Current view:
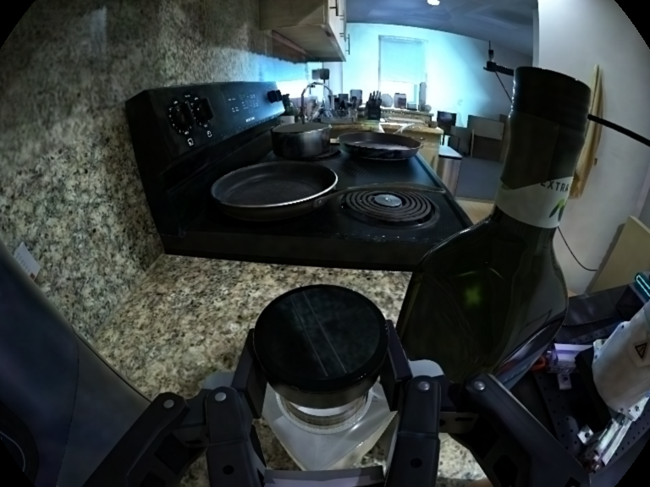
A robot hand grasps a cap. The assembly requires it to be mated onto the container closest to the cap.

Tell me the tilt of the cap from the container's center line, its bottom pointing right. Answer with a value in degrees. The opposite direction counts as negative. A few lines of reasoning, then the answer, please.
Bottom at [321, 354]
10 mm back along its center line: [321, 341]
If it were straight, that would be at [321, 341]
The difference has a component of 0.1 px right
At about 2.38 px/mm, that's 0.1 / 2.38 = 0.0 mm
Its back end leans asin(0.0 / 10) = 0° that way
=> 0
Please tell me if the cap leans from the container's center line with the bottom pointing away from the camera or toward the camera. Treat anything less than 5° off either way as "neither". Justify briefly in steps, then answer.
Bottom at [321, 354]
10 mm back along its center line: [321, 341]
If it were straight, that would be at [321, 341]
The difference has a component of 0.3 px away from the camera
At about 1.91 px/mm, that's 0.3 / 1.91 = 0.2 mm
Its back end leans asin(0.2 / 10) = 1° that way, so its bottom points toward the camera
=> neither
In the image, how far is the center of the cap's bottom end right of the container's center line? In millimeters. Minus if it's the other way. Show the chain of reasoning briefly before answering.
Bottom at [321, 354], container at [323, 376]
Gap along the axis ≈ 23.9 mm
Pushed straight on, it lands at [323, 377]
Its miss has a component of 0.5 px left
Scale that way ≈ 1.92 px/mm
Offset = 0.5 / 1.92 = 0.3 mm
=> -0.3
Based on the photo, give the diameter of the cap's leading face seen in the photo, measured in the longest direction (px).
121 px
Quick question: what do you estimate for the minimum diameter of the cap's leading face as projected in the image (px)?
99 px
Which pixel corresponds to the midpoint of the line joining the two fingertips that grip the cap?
[321, 336]
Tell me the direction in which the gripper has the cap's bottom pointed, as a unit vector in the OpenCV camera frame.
[0.01, 0.84, 0.54]
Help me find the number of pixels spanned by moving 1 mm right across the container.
1.9
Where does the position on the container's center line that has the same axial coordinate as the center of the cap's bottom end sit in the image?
[322, 352]
